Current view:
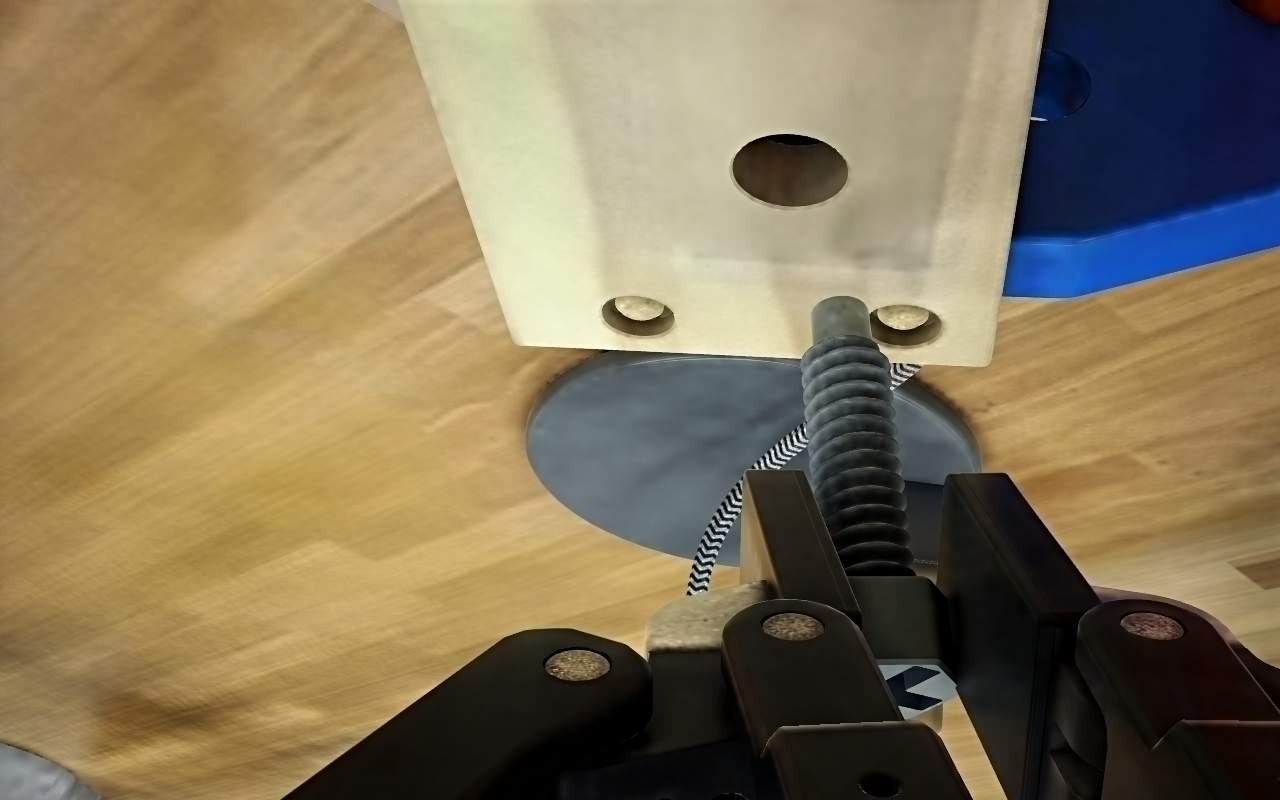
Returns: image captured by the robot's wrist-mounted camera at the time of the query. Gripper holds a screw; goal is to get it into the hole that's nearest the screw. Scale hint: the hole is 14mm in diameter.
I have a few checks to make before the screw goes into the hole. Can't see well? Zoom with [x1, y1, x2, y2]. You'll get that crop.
[560, 10, 1240, 690]
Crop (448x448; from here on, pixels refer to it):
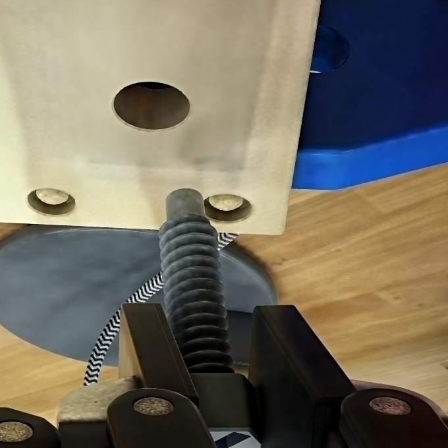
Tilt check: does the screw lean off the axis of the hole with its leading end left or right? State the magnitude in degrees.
Left, 8°
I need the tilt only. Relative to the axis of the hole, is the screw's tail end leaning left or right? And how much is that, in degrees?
Right, 8°
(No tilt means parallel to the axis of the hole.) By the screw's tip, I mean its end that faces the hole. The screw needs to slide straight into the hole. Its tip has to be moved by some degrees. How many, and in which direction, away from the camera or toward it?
2 degrees, toward the camera.
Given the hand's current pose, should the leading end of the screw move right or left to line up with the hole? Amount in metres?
Left, 0.0075 m
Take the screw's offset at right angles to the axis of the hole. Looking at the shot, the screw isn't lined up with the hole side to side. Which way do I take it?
Left
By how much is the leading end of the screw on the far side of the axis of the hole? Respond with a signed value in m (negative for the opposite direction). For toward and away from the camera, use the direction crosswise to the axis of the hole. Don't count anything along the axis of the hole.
0.0168
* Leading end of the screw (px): (183, 198)
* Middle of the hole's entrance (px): (151, 107)
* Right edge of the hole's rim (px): (189, 110)
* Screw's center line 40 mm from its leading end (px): (203, 386)
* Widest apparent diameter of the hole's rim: 76 px
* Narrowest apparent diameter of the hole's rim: 48 px
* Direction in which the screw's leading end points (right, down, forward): [-0.02, -0.85, 0.53]
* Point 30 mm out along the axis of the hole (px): (138, 246)
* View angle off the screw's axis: 55°
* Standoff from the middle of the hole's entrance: 0.0082 m
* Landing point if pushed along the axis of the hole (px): (186, 163)
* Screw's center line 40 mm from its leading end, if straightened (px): (170, 388)
